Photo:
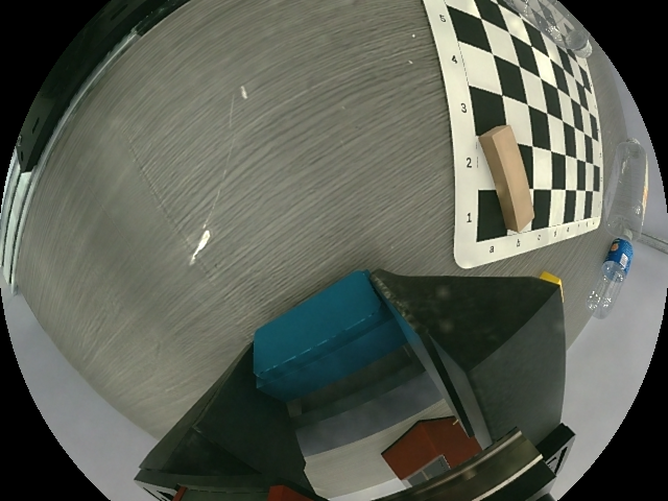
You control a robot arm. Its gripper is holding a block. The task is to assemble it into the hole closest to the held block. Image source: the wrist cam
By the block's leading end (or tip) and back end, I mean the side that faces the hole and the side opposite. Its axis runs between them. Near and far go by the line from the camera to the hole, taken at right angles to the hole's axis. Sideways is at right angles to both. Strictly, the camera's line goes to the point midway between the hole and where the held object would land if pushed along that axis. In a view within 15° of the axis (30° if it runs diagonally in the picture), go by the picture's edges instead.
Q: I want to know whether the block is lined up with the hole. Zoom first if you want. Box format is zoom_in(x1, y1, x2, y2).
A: zoom_in(180, 220, 450, 490)
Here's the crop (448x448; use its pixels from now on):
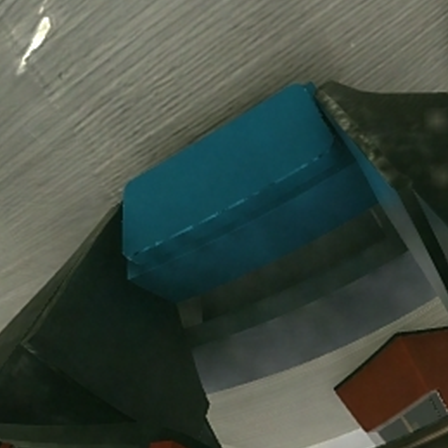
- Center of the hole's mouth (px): [267, 249]
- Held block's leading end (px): [259, 215]
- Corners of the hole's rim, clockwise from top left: [176, 251], [345, 166], [389, 235], [177, 330]
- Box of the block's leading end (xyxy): [166, 123, 385, 304]
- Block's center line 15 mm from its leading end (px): [231, 189]
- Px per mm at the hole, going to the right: 3.3
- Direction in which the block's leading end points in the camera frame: [0.48, 0.72, 0.50]
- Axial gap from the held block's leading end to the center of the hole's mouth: 12.9 mm
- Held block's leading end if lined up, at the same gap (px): [246, 224]
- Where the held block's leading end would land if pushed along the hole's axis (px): [279, 240]

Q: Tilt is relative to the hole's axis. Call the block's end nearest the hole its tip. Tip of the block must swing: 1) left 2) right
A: 1

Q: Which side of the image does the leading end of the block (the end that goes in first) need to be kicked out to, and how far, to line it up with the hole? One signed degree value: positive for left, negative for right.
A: 6°

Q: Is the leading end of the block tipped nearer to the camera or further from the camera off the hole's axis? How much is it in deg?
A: 9° further

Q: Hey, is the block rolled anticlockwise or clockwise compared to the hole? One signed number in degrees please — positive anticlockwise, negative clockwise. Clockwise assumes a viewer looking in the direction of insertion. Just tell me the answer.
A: -1

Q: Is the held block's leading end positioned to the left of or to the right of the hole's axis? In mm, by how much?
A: 4.6 mm right

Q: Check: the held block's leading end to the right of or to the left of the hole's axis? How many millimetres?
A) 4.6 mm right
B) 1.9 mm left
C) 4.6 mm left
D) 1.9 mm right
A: A
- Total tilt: 11°
